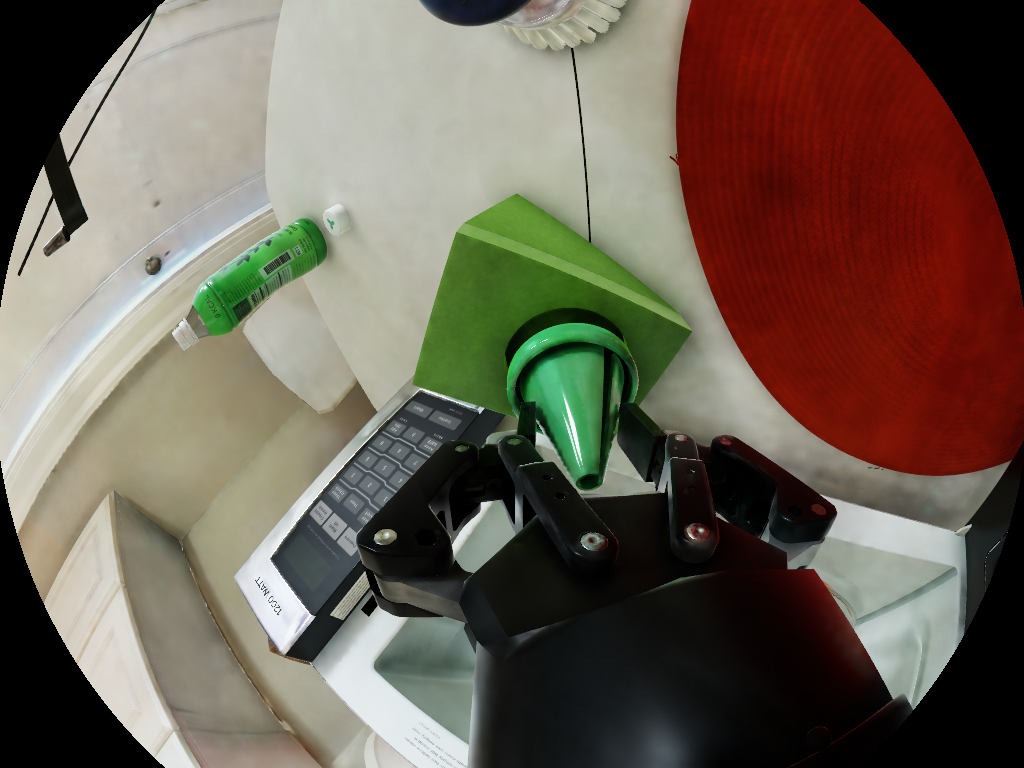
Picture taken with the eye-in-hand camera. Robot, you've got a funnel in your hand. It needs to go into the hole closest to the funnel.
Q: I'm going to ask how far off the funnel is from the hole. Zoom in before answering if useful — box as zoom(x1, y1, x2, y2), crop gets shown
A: zoom(440, 240, 710, 510)
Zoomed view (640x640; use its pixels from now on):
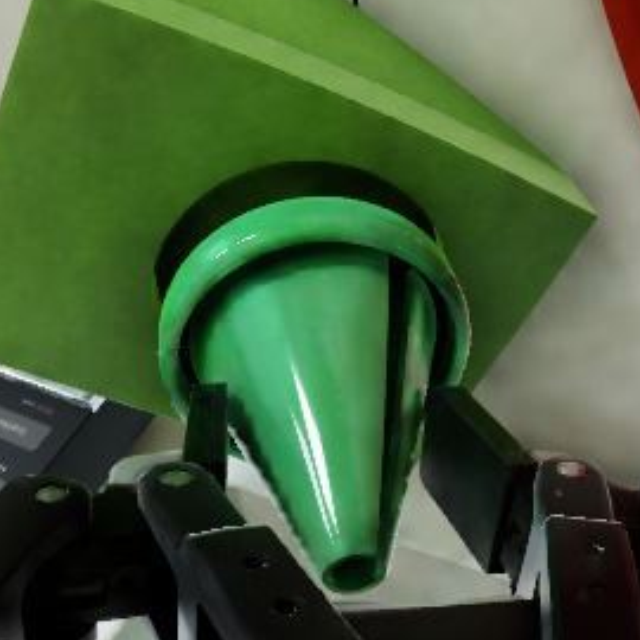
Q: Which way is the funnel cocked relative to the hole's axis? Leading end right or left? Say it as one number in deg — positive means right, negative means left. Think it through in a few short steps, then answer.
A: Leading end at x=312, y=332
50 mm back along its center line: x=341, y=493
If it were straight, that would be at x=336, y=495
The difference has a component of 5.6 px right
At about 5.43 px/mm, that's 5.6 / 5.43 = 1.0 mm
Its back end leans asin(1.0 / 50) = 1° that way, so its leading end points left
So: -1
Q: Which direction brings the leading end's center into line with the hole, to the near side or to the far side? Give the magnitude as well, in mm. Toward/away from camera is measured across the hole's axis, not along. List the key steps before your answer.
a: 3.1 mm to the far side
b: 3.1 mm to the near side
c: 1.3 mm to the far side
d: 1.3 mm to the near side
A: Leading end at x=312, y=332, hole at x=301, y=296
Gap along the axis ≈ 10.6 mm
Pushed straight in, it lands at x=308, y=306
Its miss has a component of 10.8 px to the far side
Scale that way ≈ 3.45 px/mm
Offset = 10.8 / 3.45 = 3.1 mm
So: b
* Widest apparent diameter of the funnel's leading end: 303 px
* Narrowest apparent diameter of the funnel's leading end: 245 px
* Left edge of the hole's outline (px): x=155, y=319
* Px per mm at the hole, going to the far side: 3.5
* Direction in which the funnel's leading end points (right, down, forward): [0.02, -0.59, 0.80]
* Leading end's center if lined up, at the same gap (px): x=305, y=322
